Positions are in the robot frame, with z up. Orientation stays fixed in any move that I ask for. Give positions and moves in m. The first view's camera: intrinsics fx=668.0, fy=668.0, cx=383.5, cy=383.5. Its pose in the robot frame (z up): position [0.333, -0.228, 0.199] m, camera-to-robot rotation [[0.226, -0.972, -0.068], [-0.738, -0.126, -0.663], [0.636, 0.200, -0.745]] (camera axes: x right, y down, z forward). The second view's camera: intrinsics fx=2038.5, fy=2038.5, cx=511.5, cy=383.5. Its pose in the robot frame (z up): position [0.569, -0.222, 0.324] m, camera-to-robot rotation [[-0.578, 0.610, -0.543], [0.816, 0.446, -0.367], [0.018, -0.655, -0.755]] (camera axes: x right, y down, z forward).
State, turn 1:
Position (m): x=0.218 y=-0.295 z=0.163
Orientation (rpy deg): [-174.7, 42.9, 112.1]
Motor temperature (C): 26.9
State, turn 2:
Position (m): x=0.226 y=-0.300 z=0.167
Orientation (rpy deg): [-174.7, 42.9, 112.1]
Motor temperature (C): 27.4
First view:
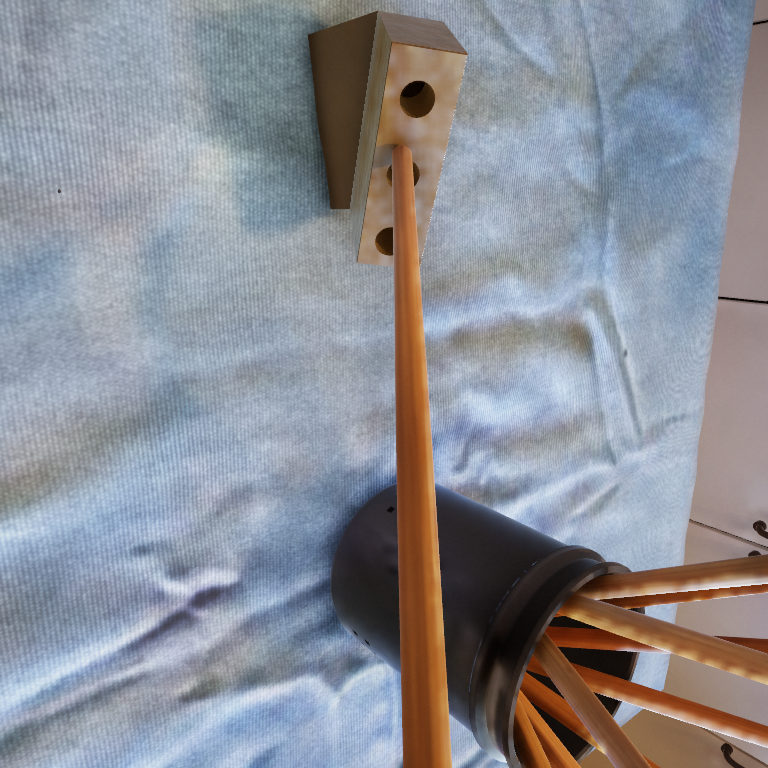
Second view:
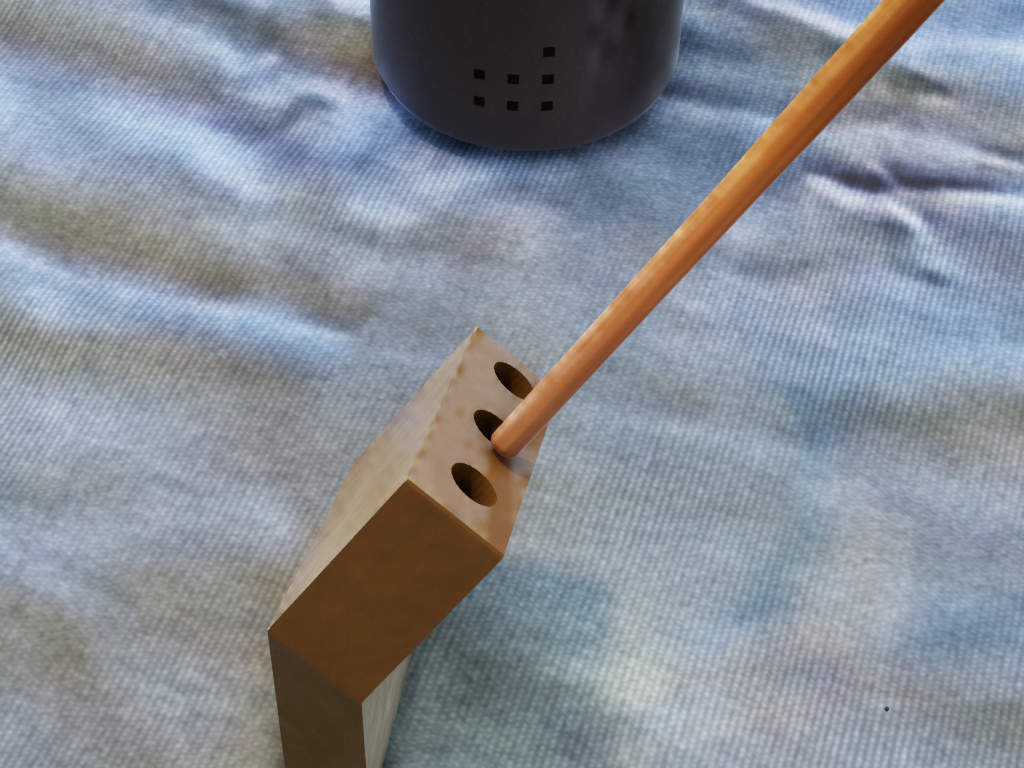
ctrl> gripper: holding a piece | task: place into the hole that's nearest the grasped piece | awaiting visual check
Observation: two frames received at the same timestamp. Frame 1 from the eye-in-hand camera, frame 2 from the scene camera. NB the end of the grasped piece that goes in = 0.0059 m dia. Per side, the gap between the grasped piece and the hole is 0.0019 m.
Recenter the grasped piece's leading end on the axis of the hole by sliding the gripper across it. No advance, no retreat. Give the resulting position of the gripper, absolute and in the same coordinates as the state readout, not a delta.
x=0.220 y=-0.304 z=0.165
